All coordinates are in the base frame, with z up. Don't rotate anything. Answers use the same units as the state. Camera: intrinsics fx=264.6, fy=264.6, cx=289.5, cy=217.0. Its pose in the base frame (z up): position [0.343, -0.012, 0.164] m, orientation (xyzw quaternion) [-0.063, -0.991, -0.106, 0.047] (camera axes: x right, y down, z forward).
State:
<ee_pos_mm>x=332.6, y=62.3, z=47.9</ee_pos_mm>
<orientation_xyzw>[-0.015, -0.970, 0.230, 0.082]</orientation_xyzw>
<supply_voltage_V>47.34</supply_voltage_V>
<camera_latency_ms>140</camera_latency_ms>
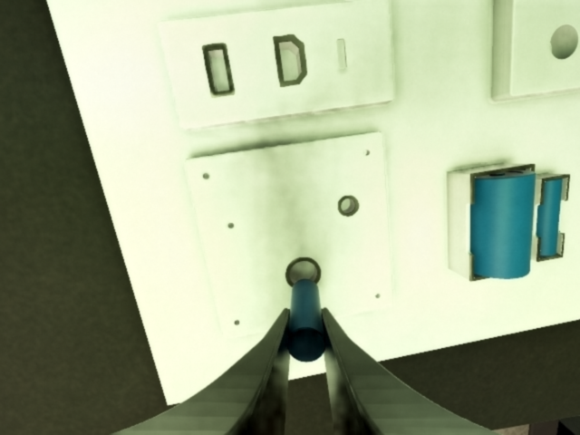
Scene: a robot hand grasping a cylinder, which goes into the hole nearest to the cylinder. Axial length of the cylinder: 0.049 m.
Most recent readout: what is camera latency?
140 ms
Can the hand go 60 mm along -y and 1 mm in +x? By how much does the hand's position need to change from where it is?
x=1.0, y=-60.0, z=0.0
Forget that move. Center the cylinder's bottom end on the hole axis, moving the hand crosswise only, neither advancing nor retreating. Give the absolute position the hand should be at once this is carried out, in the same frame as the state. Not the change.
x=331.8, y=54.5, z=47.9
